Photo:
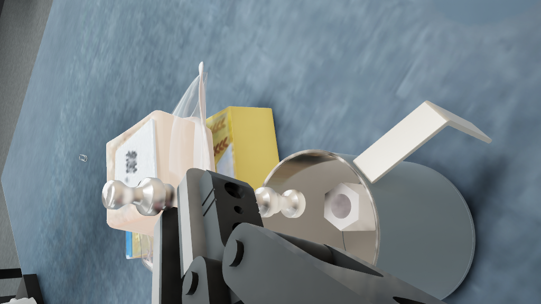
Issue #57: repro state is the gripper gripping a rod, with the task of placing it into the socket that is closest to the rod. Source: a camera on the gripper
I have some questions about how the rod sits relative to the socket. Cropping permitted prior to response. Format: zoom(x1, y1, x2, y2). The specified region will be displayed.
zoom(170, 84, 390, 304)
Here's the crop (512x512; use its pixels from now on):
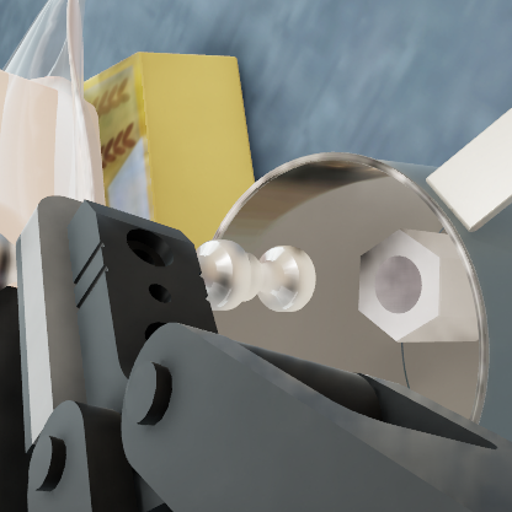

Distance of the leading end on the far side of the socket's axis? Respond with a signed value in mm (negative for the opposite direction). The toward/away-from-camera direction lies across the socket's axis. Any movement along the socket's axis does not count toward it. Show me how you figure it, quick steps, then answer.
Leading end at [293, 279], socket at [397, 284]
Gap along the axis ≈ 44.3 mm
Pushed straight in, it lands at [434, 287]
Its miss has a component of 36.4 px toward the camera
Scale that way ≈ 3.94 px/mm
Offset = 36.4 / 3.94 = 9.2 mm
So: -9.2

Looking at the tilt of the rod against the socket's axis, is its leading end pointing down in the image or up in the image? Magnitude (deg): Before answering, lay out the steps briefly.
Leading end at [293, 279]
20 mm back along its center line: [211, 274]
If it were straight, that would be at [211, 274]
The difference has a component of 0.5 px down in the image
At about 6.16 px/mm, that's 0.5 / 6.16 = 0.1 mm
Its back end leans asin(0.1 / 20) = 0° that way
So: 0 degrees

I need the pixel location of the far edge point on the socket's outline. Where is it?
[374, 283]

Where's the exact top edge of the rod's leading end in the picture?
[294, 246]

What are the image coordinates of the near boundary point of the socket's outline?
[422, 286]

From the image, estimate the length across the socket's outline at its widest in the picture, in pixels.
58 px

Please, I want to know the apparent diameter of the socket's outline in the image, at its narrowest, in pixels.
47 px

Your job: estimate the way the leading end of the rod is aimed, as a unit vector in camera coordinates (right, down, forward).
[0.71, 0.12, 0.70]

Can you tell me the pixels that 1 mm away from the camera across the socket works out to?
3.8
